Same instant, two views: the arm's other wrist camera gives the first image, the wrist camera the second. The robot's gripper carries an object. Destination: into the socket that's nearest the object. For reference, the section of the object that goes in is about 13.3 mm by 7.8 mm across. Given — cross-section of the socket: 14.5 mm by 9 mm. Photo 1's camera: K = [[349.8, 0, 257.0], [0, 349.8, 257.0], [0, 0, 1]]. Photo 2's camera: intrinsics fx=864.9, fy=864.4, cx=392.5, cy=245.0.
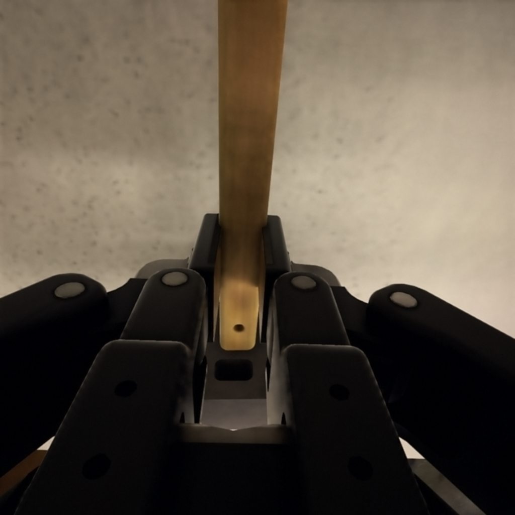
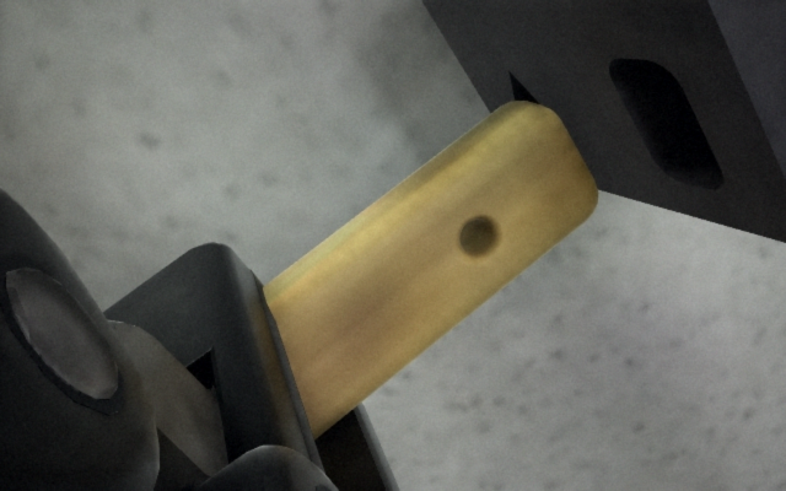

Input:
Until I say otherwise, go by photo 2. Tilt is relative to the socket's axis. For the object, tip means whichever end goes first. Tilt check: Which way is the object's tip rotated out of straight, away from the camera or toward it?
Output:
The tip is rotated 4° toward the camera.

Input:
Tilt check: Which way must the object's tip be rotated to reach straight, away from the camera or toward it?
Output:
The tip must be rotated 4° away from the camera.

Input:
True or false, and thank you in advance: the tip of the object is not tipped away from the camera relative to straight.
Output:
True

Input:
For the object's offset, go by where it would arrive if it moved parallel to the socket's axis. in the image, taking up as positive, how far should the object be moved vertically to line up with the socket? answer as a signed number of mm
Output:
-4.7 mm

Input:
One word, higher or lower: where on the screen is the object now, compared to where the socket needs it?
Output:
higher

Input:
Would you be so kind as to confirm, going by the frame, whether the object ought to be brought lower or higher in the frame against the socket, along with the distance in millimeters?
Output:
Lower, 4.7 mm

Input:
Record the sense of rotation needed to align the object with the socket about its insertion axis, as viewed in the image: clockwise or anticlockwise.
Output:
clockwise

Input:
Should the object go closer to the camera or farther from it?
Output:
Closer

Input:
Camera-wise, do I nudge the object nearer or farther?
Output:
nearer

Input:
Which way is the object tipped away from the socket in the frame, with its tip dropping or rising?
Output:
dropping

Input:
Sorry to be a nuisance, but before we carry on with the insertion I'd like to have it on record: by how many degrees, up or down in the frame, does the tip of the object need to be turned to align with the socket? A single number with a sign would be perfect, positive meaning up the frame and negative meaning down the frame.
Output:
+4°

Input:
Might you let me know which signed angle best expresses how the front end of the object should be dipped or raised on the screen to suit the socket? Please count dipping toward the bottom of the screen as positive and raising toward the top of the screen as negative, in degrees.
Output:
-4°
